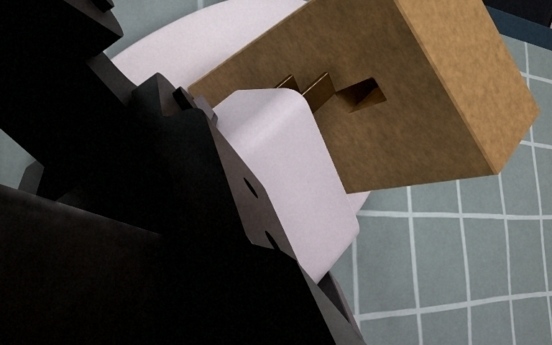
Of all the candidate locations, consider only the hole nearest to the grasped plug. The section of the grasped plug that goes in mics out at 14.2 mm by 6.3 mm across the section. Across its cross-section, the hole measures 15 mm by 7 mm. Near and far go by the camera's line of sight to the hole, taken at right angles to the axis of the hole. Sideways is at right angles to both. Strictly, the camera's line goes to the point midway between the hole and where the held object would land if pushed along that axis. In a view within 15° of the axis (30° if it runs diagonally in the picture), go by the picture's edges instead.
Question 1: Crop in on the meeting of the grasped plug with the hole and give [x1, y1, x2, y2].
[180, 0, 450, 270]
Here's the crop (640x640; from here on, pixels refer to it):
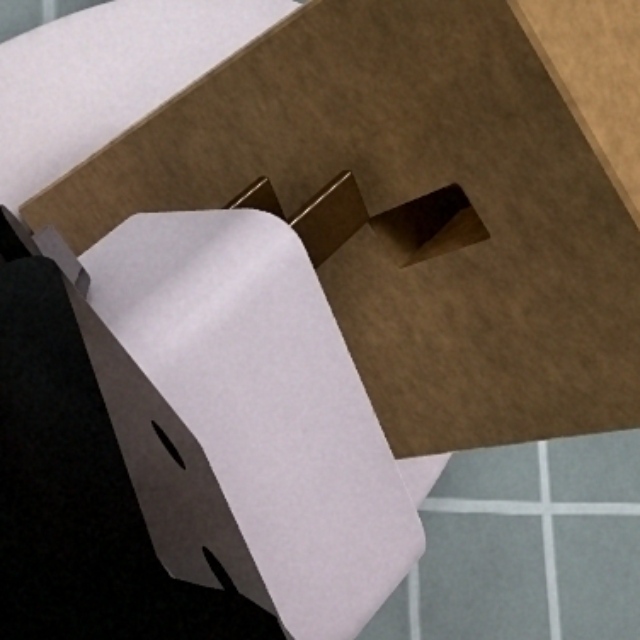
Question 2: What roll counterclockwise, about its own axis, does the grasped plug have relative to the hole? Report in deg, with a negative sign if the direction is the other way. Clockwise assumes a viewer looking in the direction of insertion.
-16.0
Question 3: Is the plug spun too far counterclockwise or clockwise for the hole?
Clockwise
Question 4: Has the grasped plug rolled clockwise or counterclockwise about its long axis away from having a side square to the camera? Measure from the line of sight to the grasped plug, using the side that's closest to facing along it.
Clockwise
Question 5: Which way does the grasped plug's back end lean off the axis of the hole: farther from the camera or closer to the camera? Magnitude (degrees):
Closer, 0.5 deg
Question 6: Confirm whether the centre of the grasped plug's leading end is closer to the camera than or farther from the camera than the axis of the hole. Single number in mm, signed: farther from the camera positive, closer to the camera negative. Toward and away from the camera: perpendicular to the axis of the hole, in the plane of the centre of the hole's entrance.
+6
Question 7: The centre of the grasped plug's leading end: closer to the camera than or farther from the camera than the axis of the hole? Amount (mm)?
Farther, 6 mm
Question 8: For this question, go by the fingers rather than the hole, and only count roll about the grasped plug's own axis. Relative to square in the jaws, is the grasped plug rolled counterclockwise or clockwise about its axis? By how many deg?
Clockwise, 16.2 deg
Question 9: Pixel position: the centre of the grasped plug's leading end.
(314, 196)
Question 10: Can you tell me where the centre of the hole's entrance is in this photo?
(426, 228)
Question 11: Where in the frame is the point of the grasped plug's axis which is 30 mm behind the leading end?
(136, 351)
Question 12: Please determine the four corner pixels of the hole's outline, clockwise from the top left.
(365, 219), (457, 181), (492, 237), (398, 269)
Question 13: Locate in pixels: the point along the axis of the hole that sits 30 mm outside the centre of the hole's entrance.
(257, 391)
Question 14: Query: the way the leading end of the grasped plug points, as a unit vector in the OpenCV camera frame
[0.62, -0.60, 0.50]
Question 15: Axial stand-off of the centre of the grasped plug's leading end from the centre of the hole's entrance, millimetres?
4 mm
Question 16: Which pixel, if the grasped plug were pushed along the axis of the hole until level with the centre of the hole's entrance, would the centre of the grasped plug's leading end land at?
(334, 179)
